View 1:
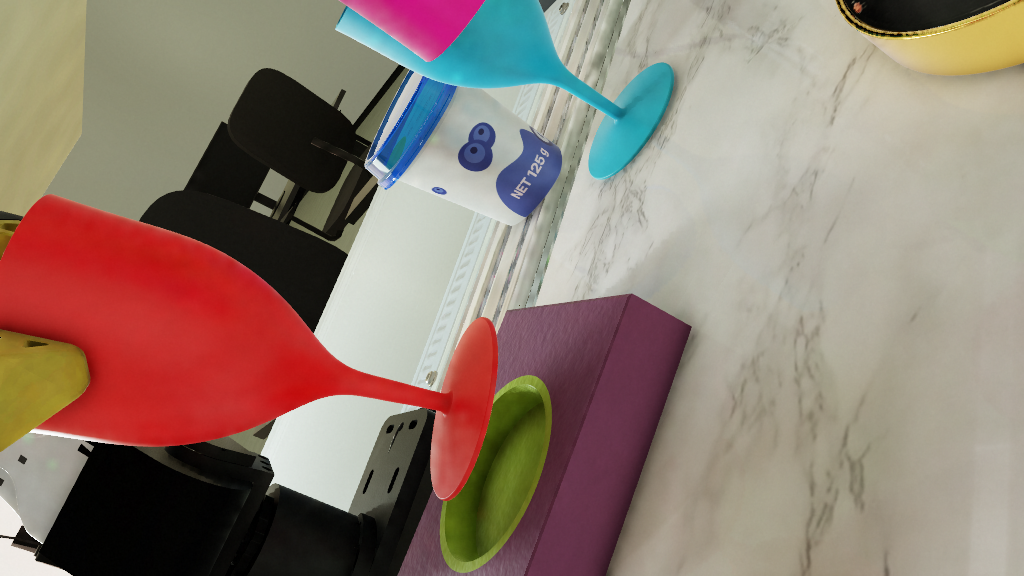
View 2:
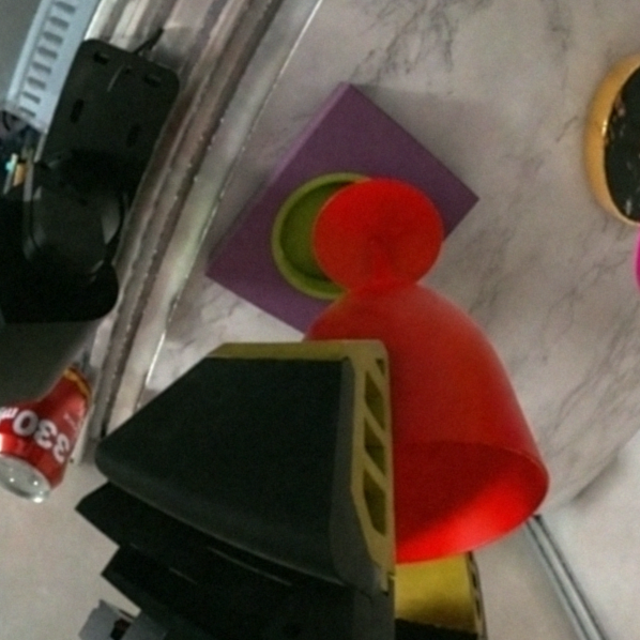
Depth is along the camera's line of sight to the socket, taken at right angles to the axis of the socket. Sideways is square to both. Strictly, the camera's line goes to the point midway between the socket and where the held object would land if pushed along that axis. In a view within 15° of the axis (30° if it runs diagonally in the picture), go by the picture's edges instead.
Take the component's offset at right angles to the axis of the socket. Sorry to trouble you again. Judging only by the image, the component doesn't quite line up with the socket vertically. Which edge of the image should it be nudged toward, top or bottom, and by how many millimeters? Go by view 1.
Bottom, 19 mm

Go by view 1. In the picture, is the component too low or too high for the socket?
It's too high in the picture.

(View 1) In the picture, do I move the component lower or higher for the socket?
Move it lower in the picture.

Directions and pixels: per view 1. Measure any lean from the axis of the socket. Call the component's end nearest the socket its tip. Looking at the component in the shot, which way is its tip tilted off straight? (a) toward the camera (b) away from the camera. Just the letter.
a

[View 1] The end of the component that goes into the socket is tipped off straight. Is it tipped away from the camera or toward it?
toward

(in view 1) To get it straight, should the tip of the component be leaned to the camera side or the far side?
Lean it 5° to the far side.

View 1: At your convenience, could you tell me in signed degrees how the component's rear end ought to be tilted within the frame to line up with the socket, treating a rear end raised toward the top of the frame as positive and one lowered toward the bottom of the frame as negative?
+11°

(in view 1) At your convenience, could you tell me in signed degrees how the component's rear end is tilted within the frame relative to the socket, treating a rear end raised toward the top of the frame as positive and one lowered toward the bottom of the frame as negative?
-11°

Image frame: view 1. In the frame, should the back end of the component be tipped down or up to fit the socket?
up

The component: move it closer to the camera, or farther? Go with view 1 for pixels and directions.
Farther

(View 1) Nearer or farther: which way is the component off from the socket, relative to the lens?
Nearer

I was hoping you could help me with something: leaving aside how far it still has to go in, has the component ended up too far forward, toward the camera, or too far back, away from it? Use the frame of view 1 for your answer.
forward
